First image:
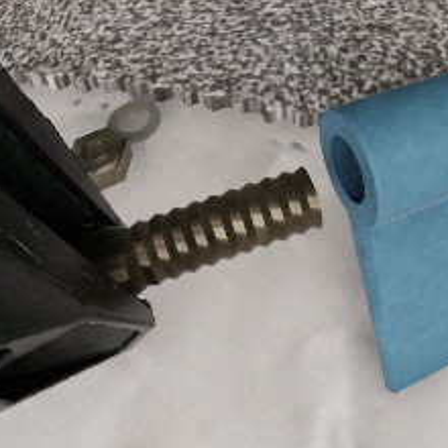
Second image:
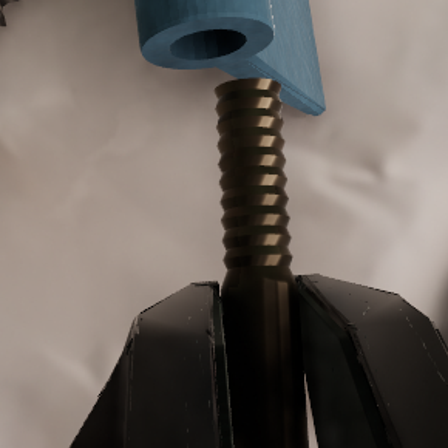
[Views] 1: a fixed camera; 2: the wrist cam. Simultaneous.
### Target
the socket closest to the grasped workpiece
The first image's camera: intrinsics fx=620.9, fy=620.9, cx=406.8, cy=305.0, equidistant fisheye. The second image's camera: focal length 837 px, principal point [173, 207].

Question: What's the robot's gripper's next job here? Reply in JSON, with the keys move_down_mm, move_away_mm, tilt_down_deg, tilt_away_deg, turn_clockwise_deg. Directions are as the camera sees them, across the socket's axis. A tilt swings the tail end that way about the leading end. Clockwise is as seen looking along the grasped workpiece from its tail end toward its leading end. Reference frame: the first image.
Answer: {"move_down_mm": -1.7, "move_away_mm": 4.5, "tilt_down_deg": 4, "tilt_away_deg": -3, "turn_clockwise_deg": 0}

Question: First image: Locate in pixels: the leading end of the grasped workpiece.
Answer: [310, 197]

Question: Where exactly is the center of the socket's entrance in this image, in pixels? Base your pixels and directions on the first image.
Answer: [346, 169]

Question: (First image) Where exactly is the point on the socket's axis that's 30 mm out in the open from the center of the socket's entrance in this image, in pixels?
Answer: [136, 254]

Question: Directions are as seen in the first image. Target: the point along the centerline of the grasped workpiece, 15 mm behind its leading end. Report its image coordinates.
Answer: [195, 236]

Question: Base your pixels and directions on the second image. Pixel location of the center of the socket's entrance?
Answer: [207, 45]

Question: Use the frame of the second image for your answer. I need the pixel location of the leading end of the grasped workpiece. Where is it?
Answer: [247, 89]

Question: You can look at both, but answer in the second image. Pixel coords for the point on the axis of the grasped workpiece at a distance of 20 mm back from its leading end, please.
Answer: [257, 249]

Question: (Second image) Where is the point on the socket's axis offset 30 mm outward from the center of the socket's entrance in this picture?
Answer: [238, 276]

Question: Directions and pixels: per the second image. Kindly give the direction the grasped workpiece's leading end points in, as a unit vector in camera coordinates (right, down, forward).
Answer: [-0.04, -0.98, 0.18]

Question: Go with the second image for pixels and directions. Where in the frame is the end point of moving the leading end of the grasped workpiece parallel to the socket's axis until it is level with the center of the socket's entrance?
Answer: [239, 32]

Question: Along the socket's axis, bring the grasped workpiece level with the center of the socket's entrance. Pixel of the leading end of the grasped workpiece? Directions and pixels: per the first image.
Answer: [362, 177]
